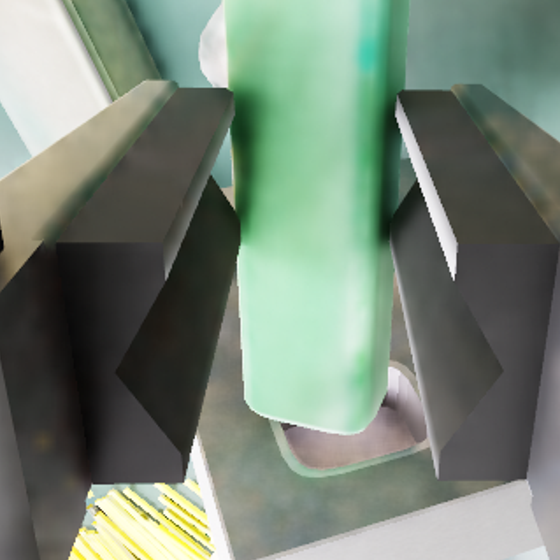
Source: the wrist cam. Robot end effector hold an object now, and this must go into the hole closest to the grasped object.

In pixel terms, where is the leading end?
(317, 401)
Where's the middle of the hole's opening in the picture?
(352, 414)
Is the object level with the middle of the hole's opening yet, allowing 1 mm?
No
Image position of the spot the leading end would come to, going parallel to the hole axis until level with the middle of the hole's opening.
(317, 431)
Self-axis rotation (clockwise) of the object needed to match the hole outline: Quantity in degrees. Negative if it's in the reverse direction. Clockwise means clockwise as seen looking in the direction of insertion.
-38.8
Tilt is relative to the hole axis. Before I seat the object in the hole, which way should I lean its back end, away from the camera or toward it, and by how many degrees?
Toward the camera, by 10.1 degrees.
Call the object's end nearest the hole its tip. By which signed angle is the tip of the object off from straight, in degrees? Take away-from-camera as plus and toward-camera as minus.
-10.1°
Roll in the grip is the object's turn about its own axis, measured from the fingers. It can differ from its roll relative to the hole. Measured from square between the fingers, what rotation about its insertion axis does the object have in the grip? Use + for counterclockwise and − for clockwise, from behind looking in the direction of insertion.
-20.1°
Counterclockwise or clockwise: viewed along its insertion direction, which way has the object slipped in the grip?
It has slipped clockwise in the grip.
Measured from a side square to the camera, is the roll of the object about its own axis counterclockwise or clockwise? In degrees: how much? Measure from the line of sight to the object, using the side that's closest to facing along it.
Clockwise, 20.2°
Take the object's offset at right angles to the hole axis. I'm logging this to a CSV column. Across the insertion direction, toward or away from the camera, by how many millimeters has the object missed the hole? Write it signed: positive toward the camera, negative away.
4.1
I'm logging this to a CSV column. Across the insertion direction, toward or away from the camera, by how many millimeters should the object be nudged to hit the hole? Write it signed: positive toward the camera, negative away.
-4.1
